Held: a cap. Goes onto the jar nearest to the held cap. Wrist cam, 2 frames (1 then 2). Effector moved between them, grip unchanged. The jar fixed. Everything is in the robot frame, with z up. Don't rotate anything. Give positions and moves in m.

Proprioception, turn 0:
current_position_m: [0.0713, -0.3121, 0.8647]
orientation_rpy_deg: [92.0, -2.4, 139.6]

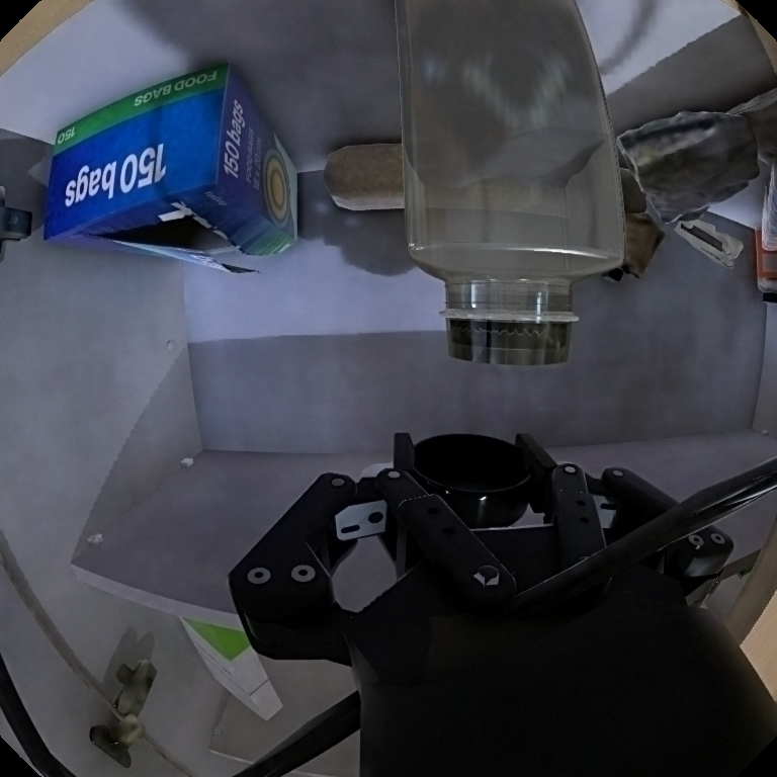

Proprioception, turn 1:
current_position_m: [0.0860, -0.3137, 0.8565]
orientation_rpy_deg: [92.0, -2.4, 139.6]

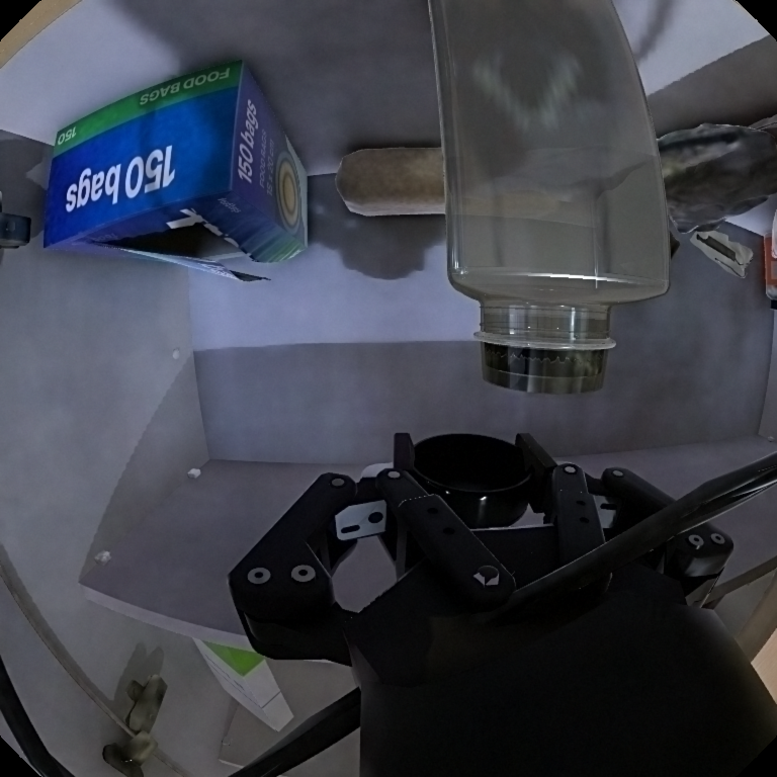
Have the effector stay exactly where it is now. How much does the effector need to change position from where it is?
[0.0000, 0.0000, 0.0000]

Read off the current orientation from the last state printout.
[92.0, -2.4, 139.6]

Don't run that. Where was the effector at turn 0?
[0.0713, -0.3121, 0.8647]
